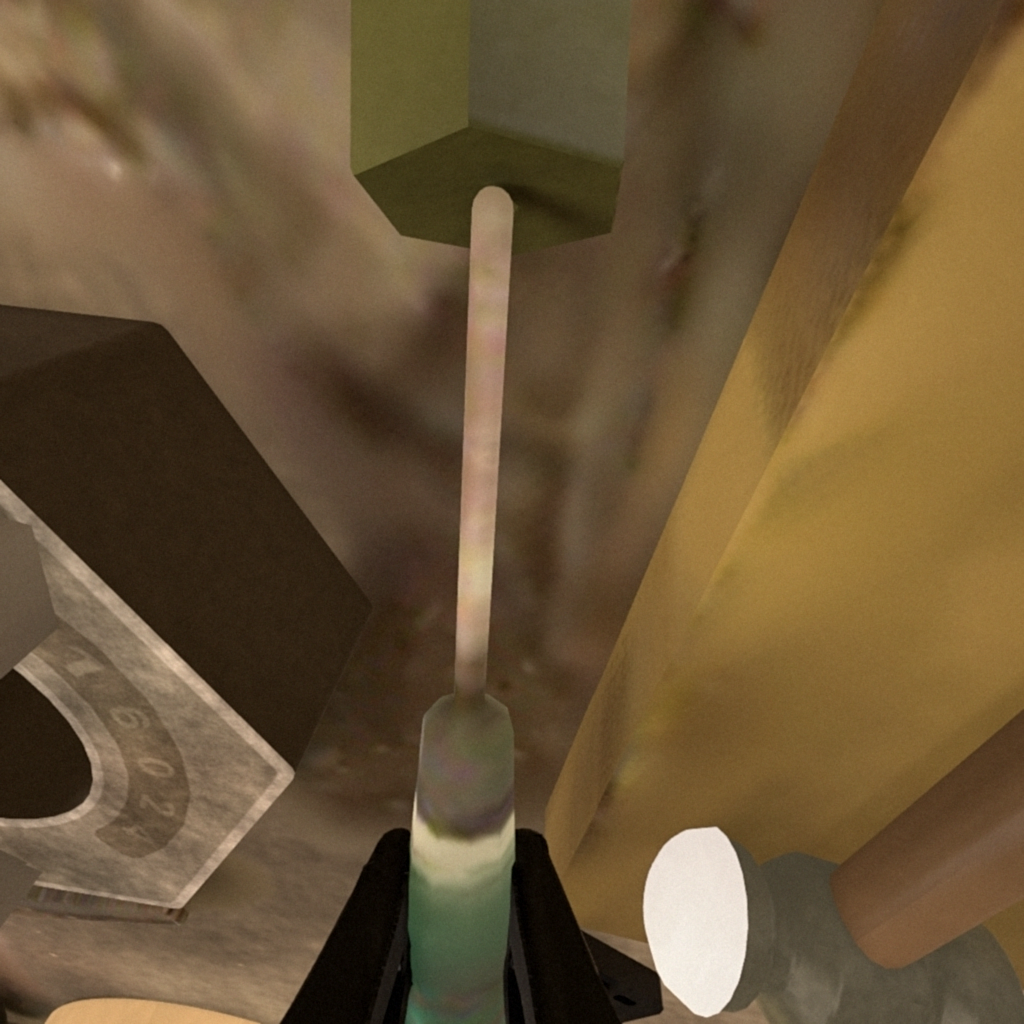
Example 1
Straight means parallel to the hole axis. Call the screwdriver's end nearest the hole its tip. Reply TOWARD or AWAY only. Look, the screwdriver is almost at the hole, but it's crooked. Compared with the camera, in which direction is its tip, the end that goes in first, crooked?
TOWARD

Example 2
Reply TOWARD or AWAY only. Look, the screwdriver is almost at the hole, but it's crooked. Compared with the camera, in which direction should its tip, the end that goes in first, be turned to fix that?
AWAY

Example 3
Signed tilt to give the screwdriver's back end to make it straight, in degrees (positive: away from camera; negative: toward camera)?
-14°

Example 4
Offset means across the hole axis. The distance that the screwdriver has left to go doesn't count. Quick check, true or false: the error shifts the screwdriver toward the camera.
True

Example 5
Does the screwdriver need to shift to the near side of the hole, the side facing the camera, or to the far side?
far
